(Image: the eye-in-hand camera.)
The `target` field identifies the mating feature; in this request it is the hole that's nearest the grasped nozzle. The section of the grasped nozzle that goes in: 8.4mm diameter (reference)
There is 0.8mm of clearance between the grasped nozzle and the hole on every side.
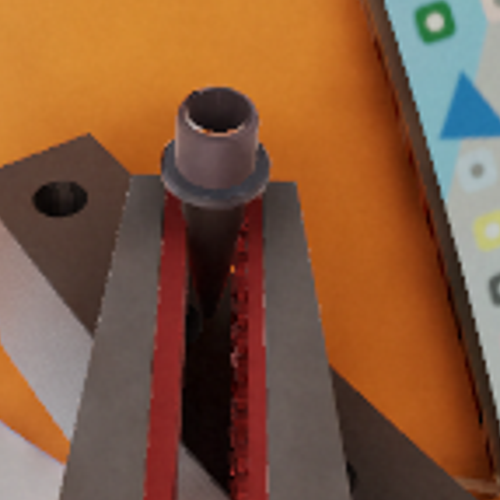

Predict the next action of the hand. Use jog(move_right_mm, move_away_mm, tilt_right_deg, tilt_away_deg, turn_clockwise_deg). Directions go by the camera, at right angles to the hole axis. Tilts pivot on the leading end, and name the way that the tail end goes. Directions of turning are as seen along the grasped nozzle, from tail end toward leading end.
jog(-5.6, -0.4, 1, 7, 0)
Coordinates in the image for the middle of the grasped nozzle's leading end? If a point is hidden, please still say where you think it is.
(208, 312)
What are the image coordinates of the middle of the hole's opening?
(171, 323)
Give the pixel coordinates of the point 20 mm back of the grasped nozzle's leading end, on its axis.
(212, 230)
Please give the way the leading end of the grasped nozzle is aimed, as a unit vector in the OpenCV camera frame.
[-0.03, 0.74, 0.67]
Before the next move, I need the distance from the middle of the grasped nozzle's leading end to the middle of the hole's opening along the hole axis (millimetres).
2.5 mm
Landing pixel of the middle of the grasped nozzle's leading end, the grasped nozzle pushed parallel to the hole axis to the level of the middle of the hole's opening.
(207, 322)
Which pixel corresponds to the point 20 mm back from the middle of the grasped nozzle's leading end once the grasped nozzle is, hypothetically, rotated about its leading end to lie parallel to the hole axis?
(214, 216)
